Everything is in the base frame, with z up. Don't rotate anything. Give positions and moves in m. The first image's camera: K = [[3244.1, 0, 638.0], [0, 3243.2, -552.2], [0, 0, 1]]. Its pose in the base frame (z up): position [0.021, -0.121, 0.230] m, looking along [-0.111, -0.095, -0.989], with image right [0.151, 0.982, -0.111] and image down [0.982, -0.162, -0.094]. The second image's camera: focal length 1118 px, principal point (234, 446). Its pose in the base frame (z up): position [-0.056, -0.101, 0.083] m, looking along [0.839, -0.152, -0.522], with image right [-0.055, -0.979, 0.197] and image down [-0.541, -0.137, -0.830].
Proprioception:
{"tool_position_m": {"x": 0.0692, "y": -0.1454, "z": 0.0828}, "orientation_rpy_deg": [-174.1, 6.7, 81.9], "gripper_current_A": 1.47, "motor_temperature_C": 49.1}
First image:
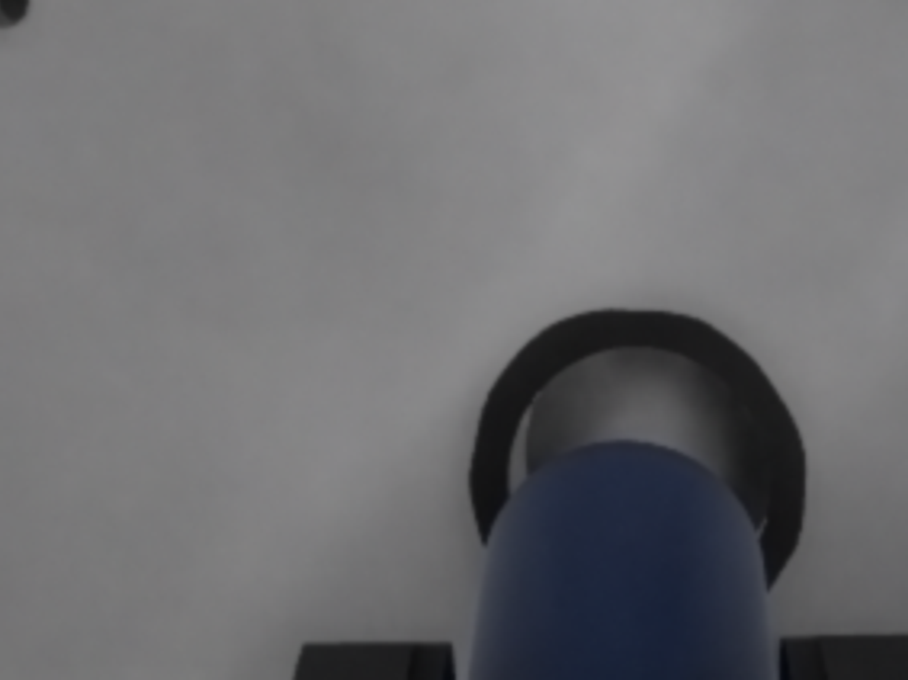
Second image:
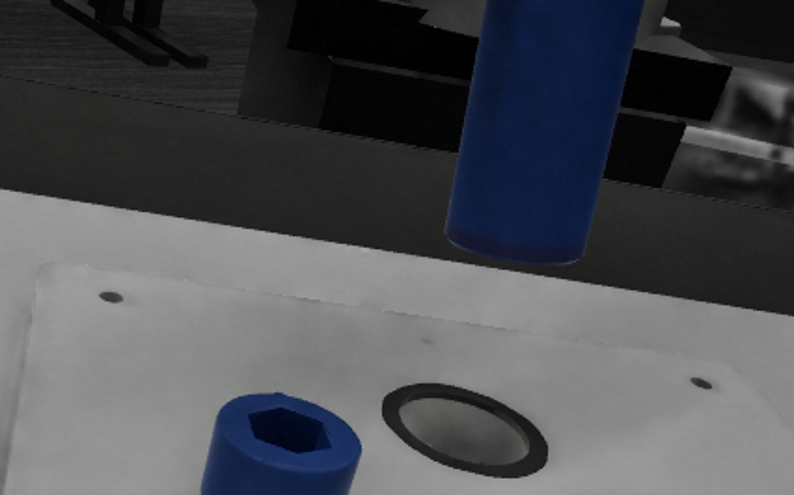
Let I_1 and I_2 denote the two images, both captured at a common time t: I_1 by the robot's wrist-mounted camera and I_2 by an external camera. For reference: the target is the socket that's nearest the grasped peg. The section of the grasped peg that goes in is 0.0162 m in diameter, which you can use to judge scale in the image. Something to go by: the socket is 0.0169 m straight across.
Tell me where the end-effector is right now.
{"x": 0.0692, "y": -0.1454, "z": 0.0828}
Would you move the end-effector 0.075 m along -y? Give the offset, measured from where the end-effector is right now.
{"x": 0.0000, "y": -0.0750, "z": 0.0000}
